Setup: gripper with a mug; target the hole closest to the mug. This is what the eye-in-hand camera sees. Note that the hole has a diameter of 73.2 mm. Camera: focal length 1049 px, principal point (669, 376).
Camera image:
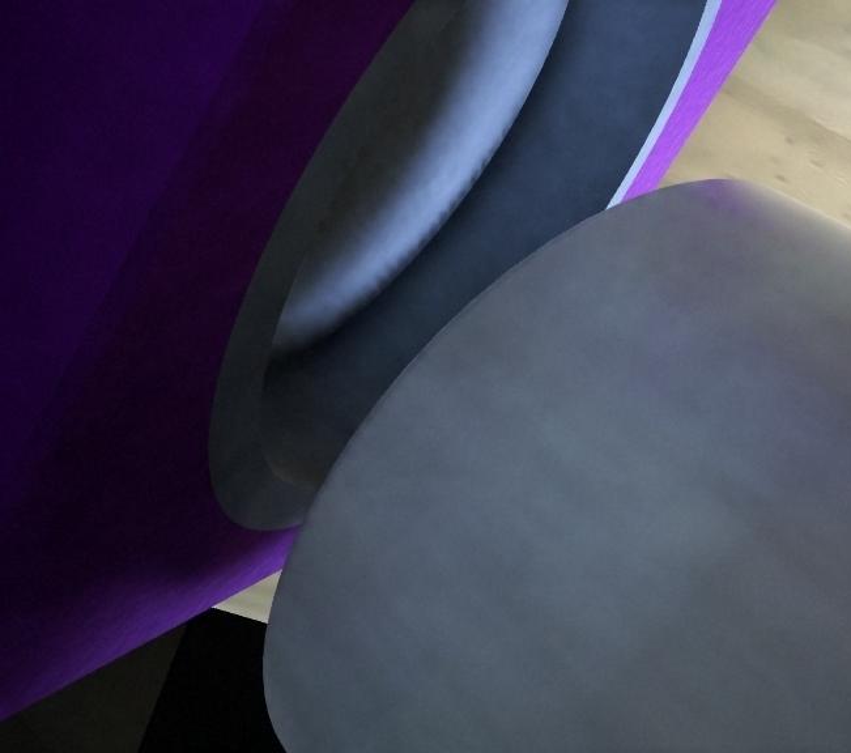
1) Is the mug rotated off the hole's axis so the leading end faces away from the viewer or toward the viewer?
away

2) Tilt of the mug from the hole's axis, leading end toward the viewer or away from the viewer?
away

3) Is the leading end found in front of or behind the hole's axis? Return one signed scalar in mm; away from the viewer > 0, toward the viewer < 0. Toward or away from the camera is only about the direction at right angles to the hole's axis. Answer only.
-2.7

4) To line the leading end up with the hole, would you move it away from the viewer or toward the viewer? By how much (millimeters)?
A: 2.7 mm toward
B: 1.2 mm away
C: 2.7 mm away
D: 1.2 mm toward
C

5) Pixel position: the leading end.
(581, 490)

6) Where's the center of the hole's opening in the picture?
(519, 194)

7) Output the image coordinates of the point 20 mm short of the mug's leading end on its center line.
(730, 623)

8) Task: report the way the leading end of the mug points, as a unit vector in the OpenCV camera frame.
[-0.70, -0.54, 0.46]

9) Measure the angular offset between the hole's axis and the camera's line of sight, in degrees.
73 degrees

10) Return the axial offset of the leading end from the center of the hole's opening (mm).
23.1 mm

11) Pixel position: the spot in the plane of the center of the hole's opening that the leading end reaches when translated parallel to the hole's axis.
(394, 355)
